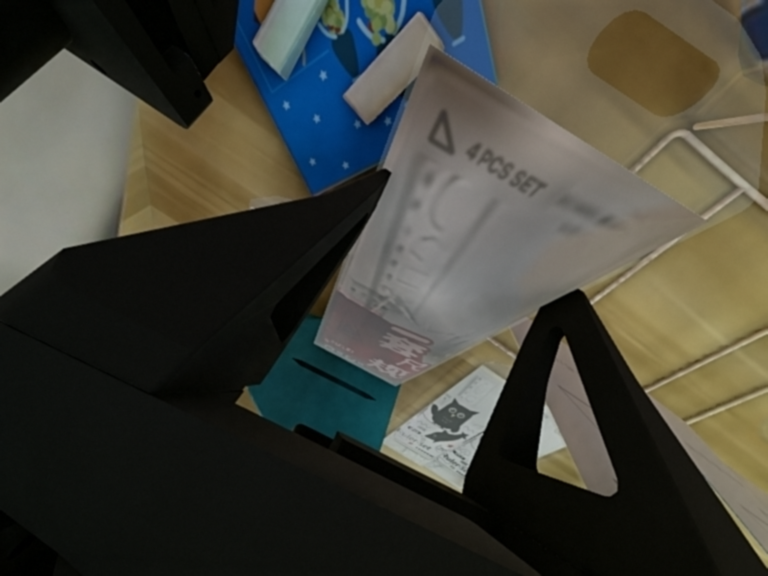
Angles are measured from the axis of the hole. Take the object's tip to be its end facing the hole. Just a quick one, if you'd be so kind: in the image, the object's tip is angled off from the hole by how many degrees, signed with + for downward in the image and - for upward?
-3.1°
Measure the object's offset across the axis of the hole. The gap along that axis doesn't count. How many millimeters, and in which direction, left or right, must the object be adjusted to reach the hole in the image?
15.7 mm, left
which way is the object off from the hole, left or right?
right
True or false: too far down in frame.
False
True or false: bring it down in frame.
True
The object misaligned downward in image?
No
